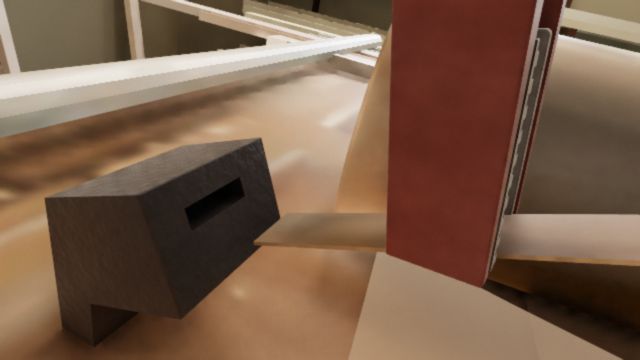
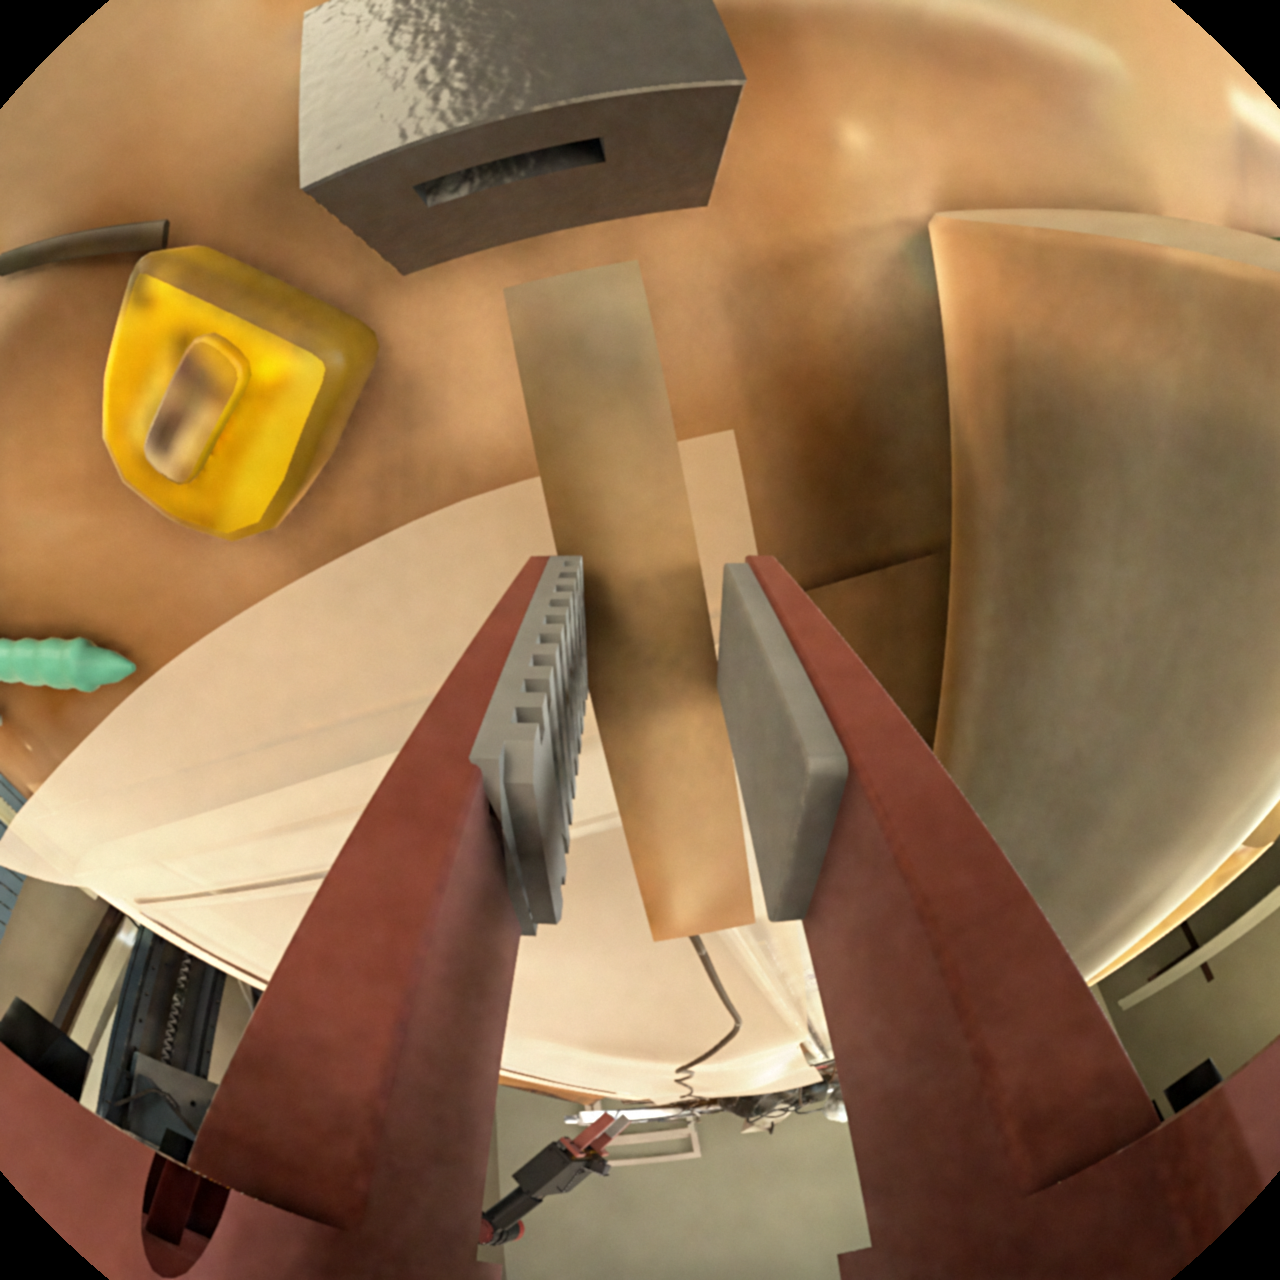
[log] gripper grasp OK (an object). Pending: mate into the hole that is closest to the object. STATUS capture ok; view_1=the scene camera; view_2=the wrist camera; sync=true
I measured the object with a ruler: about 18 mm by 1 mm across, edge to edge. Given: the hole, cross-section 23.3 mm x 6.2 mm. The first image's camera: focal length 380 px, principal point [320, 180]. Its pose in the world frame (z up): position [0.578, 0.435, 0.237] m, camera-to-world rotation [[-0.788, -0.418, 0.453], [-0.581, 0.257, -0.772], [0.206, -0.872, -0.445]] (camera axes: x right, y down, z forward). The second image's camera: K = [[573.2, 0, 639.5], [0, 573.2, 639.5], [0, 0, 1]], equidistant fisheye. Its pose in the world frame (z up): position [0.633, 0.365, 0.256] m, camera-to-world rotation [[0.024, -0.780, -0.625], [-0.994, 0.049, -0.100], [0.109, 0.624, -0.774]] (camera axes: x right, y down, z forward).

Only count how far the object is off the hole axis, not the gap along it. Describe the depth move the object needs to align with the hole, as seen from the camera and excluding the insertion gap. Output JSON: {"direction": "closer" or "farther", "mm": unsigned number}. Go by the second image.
{"direction": "closer", "mm": 9.5}
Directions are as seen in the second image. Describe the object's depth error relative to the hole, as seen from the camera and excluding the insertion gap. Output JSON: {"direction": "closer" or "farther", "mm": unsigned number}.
{"direction": "farther", "mm": 9.5}
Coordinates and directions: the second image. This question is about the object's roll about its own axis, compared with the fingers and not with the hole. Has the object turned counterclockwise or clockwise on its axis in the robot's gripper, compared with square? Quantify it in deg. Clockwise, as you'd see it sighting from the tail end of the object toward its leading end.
clockwise, 1°
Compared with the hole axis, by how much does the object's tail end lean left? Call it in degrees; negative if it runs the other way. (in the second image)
0
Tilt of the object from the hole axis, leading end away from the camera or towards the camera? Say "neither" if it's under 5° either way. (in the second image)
neither
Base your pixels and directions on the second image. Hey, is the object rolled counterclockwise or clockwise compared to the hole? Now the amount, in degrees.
0°
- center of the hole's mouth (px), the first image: [217, 201]
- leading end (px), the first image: [272, 227]
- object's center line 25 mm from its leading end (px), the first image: [355, 230]
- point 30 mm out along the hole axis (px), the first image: [313, 200]
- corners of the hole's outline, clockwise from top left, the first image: [184, 208], [239, 176], [244, 196], [191, 231]
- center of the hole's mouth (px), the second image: [510, 169]
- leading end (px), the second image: [570, 273]
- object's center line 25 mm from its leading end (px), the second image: [606, 450]
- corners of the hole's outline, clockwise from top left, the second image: [411, 186], [603, 136], [605, 161], [427, 207]
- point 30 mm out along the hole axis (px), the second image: [554, 386]
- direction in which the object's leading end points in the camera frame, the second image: [-0.20, -0.95, -0.25]
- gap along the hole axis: 12.8 mm
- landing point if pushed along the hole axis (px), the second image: [553, 196]
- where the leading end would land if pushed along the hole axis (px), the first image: [235, 226]
